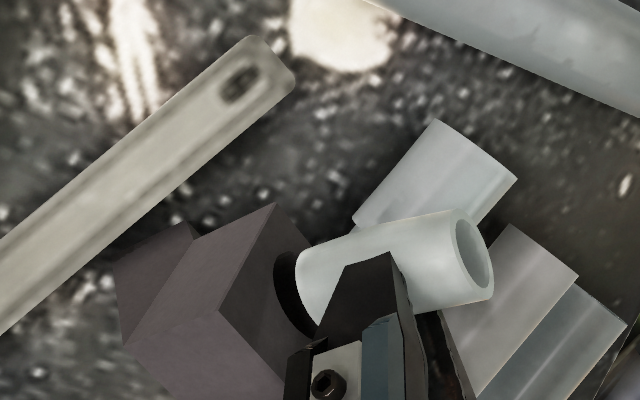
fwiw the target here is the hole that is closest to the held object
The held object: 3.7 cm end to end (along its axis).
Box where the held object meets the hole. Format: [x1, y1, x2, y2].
[160, 80, 480, 400]
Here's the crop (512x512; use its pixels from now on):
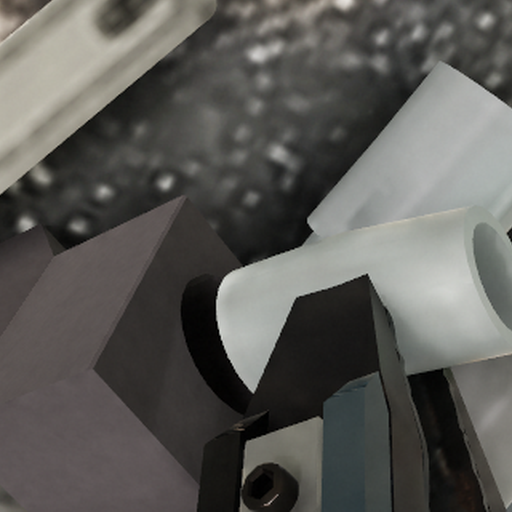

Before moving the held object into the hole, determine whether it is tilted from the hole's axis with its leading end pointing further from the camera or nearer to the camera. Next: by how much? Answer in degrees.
1° further

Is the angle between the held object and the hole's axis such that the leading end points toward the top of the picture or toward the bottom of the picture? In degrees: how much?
5° up

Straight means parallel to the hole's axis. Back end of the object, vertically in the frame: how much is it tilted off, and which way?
5°, down

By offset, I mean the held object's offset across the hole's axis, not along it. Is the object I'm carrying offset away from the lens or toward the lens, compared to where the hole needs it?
It's offset toward the lens.

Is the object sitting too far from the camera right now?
No

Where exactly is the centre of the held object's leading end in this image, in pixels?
[262, 338]

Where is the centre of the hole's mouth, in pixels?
[232, 346]

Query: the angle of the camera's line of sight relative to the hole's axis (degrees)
54

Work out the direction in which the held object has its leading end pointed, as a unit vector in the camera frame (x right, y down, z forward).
[-0.79, 0.28, 0.55]

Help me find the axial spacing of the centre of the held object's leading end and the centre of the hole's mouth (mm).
7

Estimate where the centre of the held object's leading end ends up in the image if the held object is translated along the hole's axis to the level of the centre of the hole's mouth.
[226, 351]

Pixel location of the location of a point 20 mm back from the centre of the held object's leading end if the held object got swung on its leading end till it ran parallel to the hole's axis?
[381, 295]
